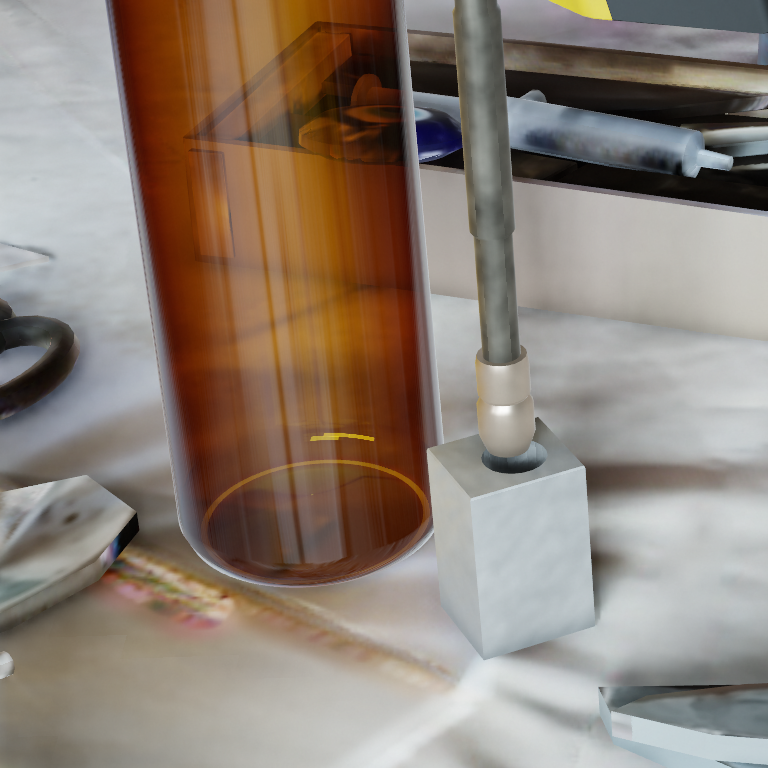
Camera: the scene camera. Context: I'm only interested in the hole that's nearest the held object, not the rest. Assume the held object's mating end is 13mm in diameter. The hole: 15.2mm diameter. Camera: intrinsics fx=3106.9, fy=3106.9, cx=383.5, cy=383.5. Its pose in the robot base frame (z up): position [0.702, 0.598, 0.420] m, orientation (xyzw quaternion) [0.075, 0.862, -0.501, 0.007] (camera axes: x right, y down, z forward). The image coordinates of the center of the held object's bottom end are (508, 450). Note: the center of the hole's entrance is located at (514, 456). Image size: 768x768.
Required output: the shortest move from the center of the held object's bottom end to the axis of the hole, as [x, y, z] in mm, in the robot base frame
[-1.0, 1.6, 0.0]
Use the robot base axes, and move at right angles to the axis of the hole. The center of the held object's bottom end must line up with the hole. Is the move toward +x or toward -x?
-x
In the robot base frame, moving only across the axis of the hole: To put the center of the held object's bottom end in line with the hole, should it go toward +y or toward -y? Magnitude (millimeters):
+y, 2 mm
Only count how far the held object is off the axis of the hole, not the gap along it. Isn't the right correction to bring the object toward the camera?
Yes
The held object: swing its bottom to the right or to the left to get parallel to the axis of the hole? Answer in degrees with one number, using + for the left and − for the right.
-0.2
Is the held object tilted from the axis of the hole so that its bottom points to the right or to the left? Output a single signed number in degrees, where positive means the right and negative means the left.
-0.2
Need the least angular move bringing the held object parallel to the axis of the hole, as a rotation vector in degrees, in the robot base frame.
[0, 0, 0]
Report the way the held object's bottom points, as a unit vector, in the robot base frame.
[0.00, 0.00, -1.00]
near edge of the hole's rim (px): (515, 473)
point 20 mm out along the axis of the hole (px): (508, 381)
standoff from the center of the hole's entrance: 1 mm
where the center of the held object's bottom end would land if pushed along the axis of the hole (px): (508, 453)
